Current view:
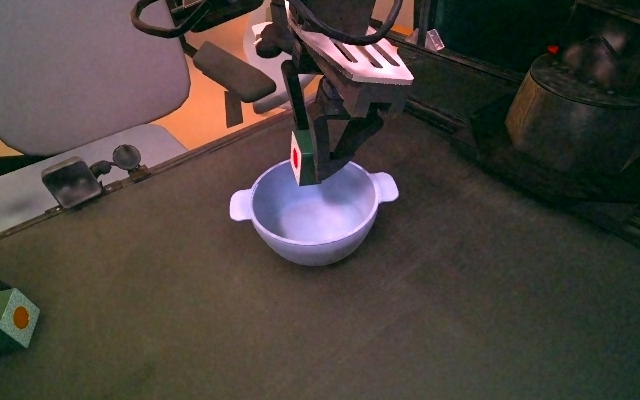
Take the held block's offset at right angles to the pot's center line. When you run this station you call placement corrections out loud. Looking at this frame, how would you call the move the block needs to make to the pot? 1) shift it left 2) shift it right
2
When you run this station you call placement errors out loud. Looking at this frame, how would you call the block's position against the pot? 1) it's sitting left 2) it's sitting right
1
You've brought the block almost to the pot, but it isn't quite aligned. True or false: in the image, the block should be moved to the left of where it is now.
False
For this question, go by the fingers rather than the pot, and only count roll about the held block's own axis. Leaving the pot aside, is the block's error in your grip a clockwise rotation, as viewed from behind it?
Yes
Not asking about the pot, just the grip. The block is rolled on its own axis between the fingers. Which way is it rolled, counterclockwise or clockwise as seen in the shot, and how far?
Clockwise, 3°
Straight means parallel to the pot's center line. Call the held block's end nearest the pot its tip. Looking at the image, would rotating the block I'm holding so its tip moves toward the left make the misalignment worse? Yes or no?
Yes
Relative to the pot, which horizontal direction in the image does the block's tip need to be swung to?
Right
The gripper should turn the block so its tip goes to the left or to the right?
So the tip goes to the right.
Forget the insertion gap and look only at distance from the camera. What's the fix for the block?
Move it toward the camera.
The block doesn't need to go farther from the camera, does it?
No, it doesn't.
